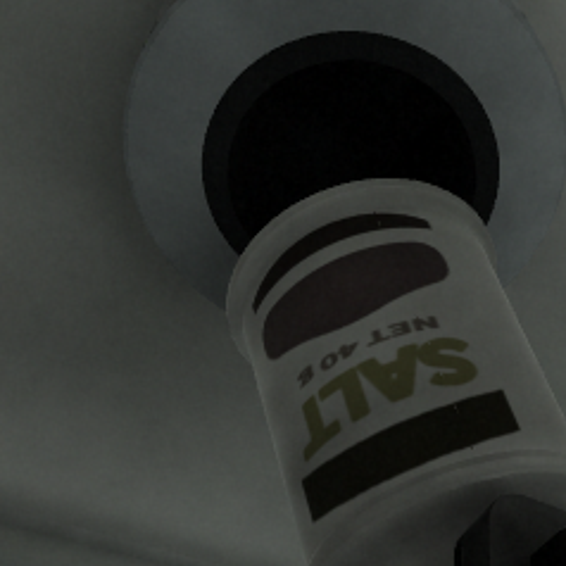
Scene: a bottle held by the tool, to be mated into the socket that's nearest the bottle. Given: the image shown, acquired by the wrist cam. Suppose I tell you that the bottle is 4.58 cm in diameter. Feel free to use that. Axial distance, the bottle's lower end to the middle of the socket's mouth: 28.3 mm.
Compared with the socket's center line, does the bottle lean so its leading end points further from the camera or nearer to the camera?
Nearer
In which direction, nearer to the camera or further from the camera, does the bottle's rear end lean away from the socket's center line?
Further
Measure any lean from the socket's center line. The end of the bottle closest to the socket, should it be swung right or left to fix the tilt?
It should be swung right.
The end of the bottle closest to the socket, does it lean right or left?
It leans left.
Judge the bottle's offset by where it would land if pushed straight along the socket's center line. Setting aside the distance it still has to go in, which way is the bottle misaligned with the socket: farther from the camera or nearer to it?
Farther
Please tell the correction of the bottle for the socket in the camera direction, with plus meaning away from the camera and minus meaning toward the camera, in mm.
-3 mm
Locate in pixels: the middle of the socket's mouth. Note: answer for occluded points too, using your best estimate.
(354, 188)
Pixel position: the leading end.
(365, 294)
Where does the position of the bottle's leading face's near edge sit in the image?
(360, 178)
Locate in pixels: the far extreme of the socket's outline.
(361, 287)
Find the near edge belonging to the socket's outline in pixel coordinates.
(345, 60)
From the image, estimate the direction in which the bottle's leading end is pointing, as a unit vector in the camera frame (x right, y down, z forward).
[-0.30, -0.77, 0.56]
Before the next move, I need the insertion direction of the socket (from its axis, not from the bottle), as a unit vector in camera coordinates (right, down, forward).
[-0.10, -0.74, 0.67]
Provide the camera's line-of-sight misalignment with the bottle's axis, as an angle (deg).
46
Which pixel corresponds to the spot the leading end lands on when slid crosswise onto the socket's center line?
(360, 278)
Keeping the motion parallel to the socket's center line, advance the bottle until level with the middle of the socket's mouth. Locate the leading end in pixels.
(358, 204)
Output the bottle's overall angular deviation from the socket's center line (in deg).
13
